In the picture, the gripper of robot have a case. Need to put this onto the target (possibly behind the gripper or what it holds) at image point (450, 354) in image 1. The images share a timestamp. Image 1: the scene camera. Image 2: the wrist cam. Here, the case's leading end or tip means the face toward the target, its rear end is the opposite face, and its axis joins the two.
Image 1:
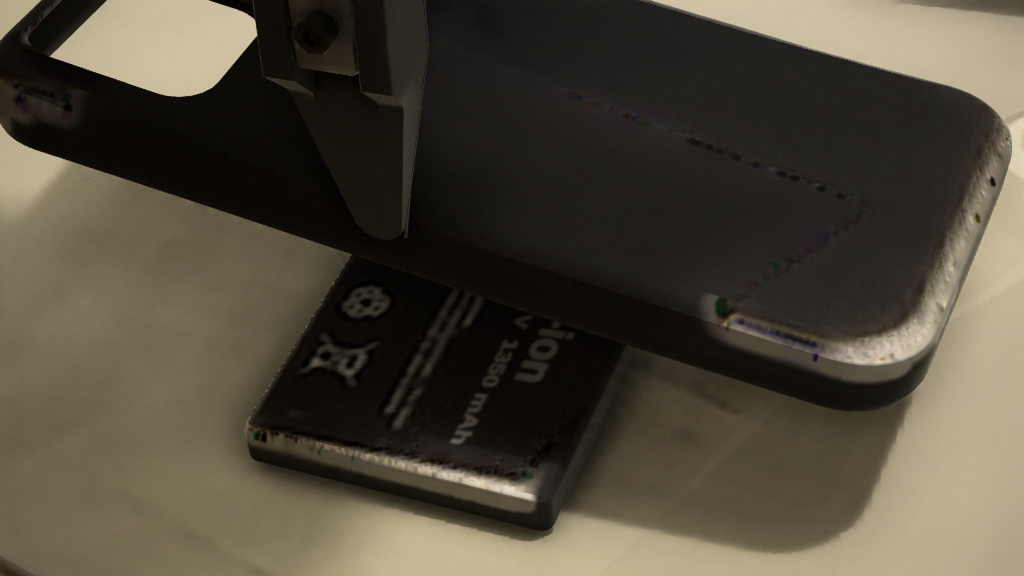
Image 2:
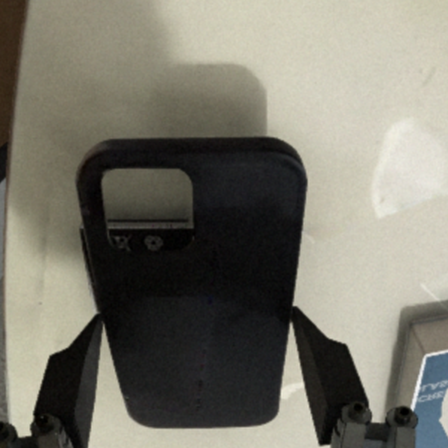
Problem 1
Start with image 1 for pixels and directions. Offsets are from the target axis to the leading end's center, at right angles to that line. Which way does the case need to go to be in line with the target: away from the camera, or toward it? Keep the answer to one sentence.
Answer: It needs to go toward the camera.
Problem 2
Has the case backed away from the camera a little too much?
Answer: Yes
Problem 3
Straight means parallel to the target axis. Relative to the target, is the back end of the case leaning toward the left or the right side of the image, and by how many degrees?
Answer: Toward the right side, 8.8 degrees
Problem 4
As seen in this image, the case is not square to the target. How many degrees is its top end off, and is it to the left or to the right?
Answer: 8.8 degrees, to the right
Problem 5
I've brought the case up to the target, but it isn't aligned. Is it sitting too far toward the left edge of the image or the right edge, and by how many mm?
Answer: The right edge, 11 mm
